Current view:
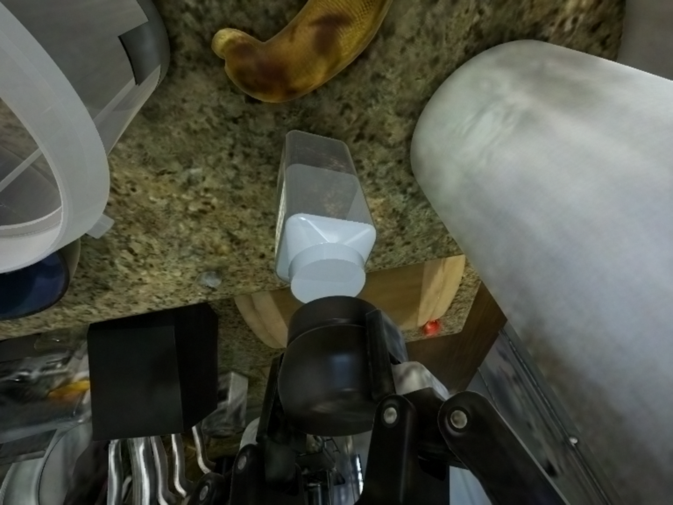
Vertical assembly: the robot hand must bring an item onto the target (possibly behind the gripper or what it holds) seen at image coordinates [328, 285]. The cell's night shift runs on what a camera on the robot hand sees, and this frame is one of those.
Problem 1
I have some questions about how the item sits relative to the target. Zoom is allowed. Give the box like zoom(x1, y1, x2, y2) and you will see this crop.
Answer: zoom(170, 210, 450, 490)
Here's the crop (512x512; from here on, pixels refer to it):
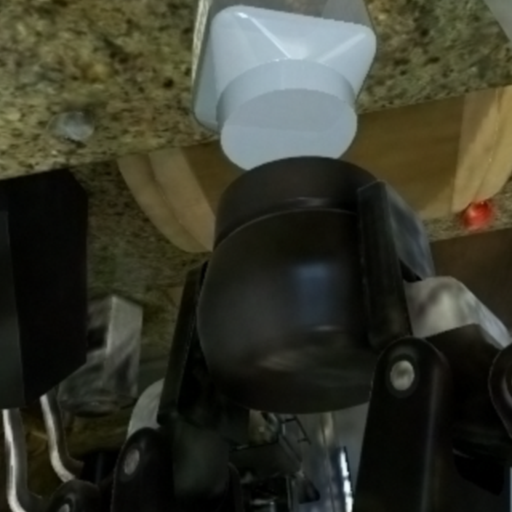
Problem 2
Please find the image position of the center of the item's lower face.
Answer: [303, 210]
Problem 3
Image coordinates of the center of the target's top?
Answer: [289, 138]
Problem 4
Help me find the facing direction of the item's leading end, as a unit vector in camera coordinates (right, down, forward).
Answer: [-0.07, -0.65, 0.75]
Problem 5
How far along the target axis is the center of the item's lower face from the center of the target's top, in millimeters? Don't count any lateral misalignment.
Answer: 22.2 mm
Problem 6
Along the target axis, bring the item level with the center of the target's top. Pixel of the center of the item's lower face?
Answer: [293, 146]
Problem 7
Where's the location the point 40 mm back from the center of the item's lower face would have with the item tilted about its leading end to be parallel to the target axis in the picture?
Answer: [327, 369]
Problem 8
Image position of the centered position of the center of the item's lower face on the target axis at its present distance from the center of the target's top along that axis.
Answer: [299, 202]
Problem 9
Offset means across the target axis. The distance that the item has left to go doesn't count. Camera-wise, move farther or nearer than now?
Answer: Nearer
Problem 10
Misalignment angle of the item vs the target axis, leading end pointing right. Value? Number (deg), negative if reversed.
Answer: 3.3
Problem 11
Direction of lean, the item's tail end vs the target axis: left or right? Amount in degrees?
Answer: Left, 3.3 degrees
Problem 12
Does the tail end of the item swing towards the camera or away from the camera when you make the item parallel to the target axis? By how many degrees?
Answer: Away, 4.2 degrees
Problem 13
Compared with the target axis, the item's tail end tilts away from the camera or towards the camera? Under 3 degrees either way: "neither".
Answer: Towards
